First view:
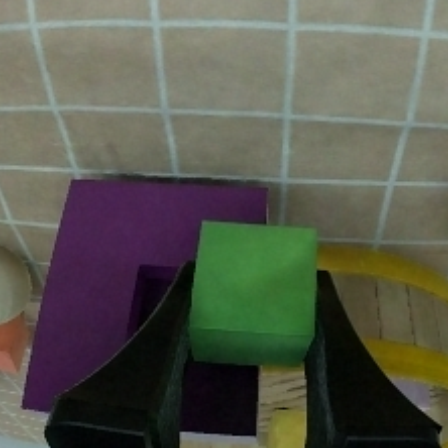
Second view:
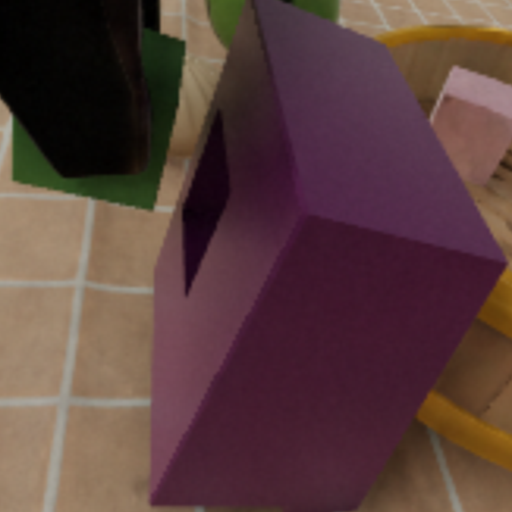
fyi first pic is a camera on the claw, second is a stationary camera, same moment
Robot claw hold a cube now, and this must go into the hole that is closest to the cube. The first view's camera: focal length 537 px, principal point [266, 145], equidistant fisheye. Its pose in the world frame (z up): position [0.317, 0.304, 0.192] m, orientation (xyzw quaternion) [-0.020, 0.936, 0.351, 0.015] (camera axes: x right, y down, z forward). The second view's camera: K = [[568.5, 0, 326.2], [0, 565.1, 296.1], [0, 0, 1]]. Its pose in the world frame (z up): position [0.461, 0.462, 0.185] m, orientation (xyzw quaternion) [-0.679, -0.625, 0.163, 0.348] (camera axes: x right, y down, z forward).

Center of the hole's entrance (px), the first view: [180, 313]
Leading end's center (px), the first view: [251, 317]
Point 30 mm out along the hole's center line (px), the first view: [165, 282]
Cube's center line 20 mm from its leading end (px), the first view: [254, 294]
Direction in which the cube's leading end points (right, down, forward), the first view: [-0.07, 0.63, 0.78]
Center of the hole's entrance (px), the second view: [202, 201]
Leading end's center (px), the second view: [170, 126]
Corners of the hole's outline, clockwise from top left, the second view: [220, 100], [230, 192], [184, 304], [182, 208]
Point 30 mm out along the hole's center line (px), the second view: [70, 170]
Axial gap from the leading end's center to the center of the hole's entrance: 8.4 mm
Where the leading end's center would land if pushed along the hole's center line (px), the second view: [201, 135]
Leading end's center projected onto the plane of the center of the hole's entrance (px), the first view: [251, 325]

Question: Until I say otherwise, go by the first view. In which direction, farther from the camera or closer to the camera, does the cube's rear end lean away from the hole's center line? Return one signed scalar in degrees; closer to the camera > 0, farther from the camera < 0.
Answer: -1.5

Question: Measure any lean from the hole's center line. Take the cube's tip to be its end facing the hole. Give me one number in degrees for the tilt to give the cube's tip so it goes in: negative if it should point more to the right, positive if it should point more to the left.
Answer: -4.9°

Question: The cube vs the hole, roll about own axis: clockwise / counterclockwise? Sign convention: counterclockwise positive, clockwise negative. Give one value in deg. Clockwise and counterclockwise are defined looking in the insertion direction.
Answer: 0.2

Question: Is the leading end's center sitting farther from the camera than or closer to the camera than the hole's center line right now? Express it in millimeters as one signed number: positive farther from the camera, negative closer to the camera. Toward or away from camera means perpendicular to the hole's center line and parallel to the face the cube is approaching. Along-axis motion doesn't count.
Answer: -11.4

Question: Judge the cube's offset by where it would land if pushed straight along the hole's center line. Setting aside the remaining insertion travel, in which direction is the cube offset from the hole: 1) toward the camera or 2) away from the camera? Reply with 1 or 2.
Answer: 1

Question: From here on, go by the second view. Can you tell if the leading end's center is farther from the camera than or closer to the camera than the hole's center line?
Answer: Farther
